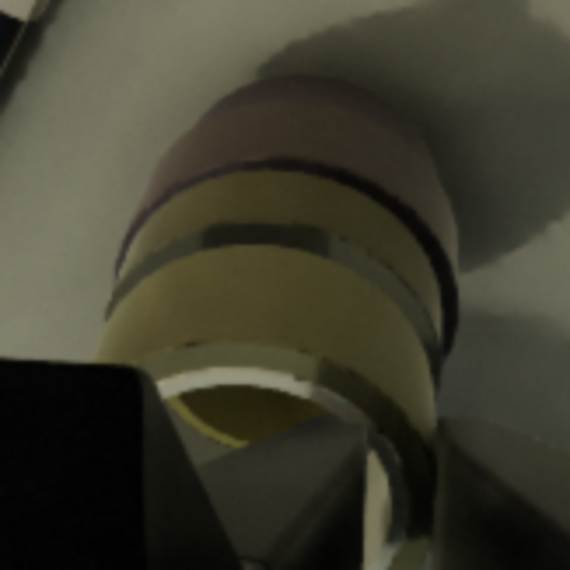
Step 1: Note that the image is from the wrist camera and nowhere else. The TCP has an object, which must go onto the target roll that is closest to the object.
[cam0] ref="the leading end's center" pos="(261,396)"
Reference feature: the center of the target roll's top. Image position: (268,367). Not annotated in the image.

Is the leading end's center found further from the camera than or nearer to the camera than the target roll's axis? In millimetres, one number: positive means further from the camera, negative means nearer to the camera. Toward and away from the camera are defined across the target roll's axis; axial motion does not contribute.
-8

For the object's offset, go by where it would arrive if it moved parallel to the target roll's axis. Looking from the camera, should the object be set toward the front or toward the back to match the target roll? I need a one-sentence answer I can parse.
It should be set toward the back.

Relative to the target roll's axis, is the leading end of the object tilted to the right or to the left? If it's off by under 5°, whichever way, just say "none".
none

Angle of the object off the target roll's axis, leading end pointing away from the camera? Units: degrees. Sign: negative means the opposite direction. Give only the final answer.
+7

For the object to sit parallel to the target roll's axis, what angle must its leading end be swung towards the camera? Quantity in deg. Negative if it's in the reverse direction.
+7
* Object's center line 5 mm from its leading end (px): (256,424)
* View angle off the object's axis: 33°
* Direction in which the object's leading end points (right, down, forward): [0.03, -0.37, 0.93]
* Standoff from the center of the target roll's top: 15 mm
